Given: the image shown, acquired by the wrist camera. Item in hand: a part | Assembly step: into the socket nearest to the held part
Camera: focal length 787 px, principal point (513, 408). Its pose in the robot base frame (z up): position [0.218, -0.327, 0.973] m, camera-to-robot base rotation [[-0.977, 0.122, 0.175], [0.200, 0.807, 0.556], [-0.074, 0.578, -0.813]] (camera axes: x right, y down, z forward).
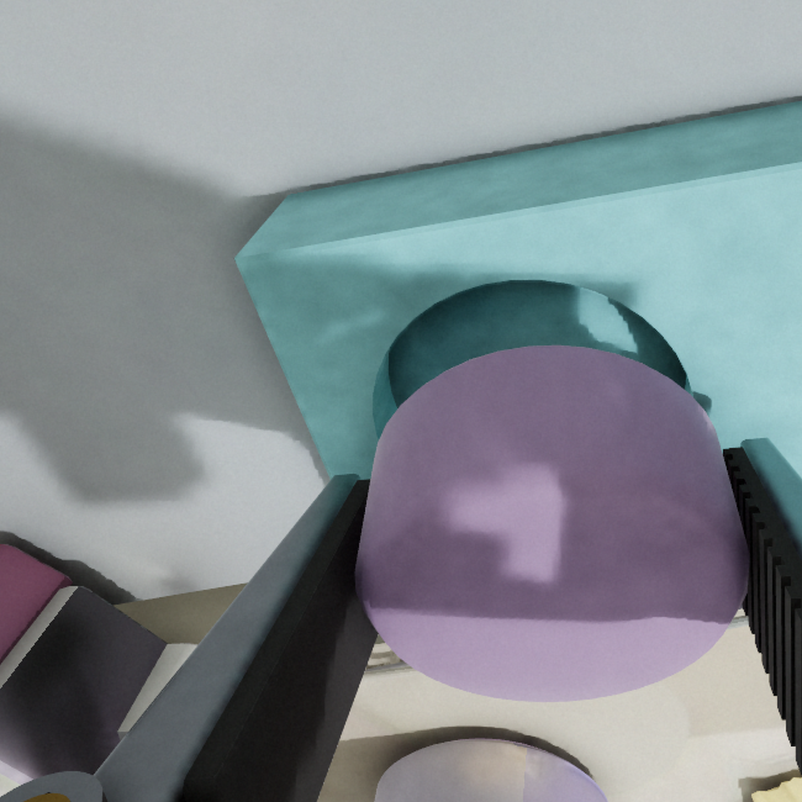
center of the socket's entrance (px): (531, 425)
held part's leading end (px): (546, 474)
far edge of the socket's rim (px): (523, 540)
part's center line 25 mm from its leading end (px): (552, 606)
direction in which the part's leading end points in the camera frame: [0.00, -0.68, 0.73]
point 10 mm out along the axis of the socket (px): (528, 461)
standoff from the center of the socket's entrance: 1.29 cm
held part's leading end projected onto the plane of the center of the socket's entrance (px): (549, 427)
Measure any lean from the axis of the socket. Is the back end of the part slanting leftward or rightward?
It slants rightward.
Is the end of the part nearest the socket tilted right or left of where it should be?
left
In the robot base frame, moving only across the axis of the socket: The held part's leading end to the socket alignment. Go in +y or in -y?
-y
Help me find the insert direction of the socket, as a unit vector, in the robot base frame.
[0.00, 0.00, -1.00]
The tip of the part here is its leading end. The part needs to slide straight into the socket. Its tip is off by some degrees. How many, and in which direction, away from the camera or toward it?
8 degrees, toward the camera.
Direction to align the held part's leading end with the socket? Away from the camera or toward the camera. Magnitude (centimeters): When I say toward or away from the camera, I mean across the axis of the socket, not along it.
toward, 0.01 cm
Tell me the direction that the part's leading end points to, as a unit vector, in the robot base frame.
[0.05, -0.15, -0.99]
